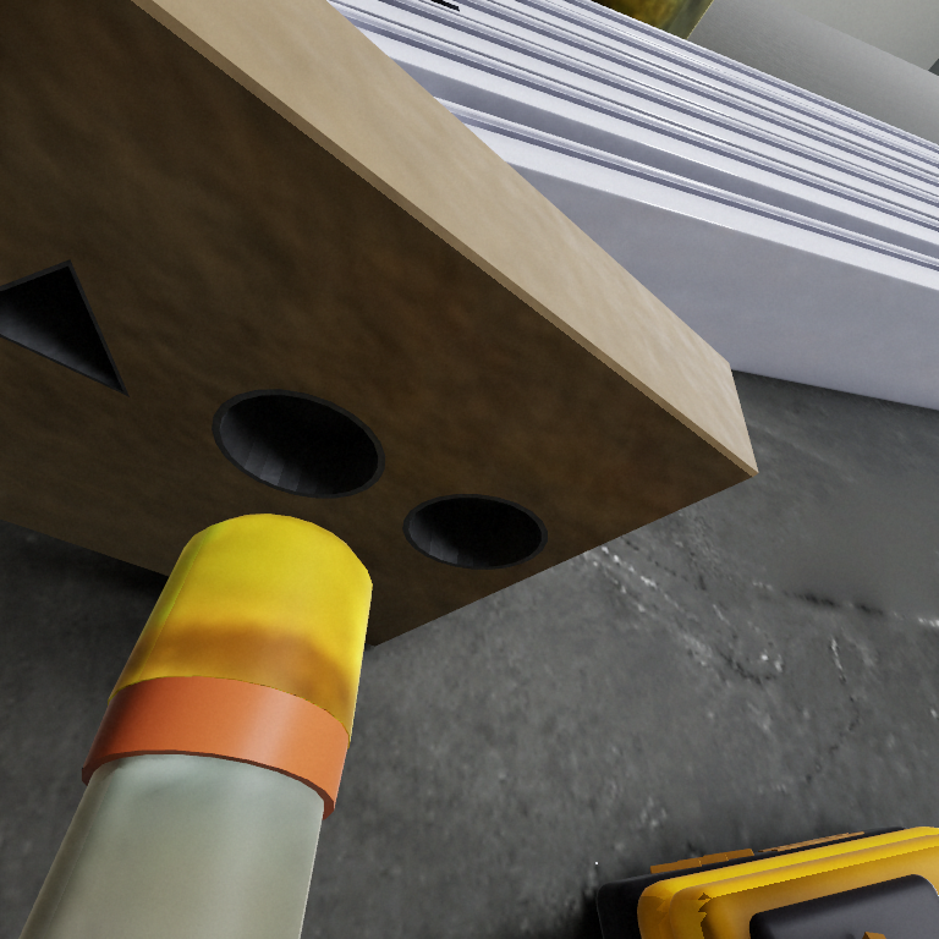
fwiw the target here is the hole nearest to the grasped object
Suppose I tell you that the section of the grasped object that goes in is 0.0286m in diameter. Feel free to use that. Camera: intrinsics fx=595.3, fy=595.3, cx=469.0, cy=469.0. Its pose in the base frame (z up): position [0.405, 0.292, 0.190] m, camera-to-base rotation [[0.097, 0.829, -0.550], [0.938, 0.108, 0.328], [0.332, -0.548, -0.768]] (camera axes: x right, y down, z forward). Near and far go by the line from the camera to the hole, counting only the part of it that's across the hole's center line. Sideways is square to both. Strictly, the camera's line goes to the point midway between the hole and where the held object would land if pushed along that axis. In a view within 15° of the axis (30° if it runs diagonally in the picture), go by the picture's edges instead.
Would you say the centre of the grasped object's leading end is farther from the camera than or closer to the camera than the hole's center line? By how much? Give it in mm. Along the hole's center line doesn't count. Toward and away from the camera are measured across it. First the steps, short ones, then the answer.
Leading end at [284, 564], hole at [300, 449]
Gap along the axis ≈ 26.5 mm
Pushed straight in, it lands at [322, 434]
Its miss has a component of 21.2 px closer to the camera
Scale that way ≈ 3.22 px/mm
Offset = 21.2 / 3.22 = 6.6 mm
Final answer: Closer, 6.6 mm
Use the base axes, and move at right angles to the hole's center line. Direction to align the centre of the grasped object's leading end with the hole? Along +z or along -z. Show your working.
Move right ≈ -2.9 mm, along [0.18, 0.98, -0.05]
Move farther from the camera ≈ 6.6 mm, along [-0.01, -0.05, -1.00]
z: -2.9 × -0.05 + 6.6 × -1.0 = -6.5 mm
Final answer: -z
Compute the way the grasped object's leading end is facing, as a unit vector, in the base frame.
[-0.97, 0.19, -0.15]
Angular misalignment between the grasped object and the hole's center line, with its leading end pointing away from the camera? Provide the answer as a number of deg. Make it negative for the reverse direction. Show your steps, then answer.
If it were straight, the grasped object would be seen about 65° from end-on
It's seen about 56° from end-on
Its back end leans 65 - 56 = 9° closer to the camera, so its leading end points farther from the camera
Final answer: 9
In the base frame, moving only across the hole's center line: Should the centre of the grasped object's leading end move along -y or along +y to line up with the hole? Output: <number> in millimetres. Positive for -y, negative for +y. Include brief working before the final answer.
Move right ≈ -2.9 mm, along [0.18, 0.98, -0.05]
Move farther from the camera ≈ 6.6 mm, along [-0.01, -0.05, -1.00]
y: -2.9 × 0.98 + 6.6 × -0.05 = -3.2 mm
Final answer: 3.2
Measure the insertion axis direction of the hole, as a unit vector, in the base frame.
[-0.98, 0.18, 0.00]
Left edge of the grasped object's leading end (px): [197, 542]
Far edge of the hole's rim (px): [288, 489]
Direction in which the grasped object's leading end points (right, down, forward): [0.03, -0.70, 0.71]
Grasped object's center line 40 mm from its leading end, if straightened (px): [192, 874]
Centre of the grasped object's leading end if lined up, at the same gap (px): [260, 576]
